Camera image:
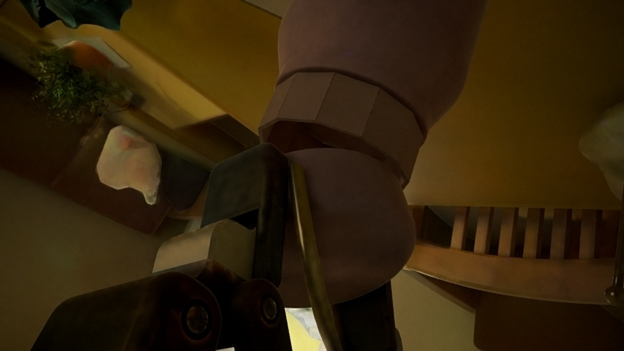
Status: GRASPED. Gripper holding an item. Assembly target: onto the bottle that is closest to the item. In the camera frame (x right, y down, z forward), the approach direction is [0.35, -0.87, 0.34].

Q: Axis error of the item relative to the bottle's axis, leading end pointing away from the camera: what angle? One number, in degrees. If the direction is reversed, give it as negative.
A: 25
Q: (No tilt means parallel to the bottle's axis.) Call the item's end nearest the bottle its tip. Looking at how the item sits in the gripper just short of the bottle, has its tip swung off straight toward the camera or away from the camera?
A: Its tip has swung 25° away from the camera.
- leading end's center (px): [310, 213]
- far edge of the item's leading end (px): [307, 261]
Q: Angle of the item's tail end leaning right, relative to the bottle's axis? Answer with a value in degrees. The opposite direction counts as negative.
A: 24
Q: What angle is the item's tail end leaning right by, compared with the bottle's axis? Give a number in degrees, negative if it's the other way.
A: 24
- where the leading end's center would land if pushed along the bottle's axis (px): [330, 163]
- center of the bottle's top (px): [330, 162]
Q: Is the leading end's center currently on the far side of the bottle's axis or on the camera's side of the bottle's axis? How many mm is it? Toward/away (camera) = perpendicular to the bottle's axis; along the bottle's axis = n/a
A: 0 mm
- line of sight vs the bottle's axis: 68°
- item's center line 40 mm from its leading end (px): [331, 335]
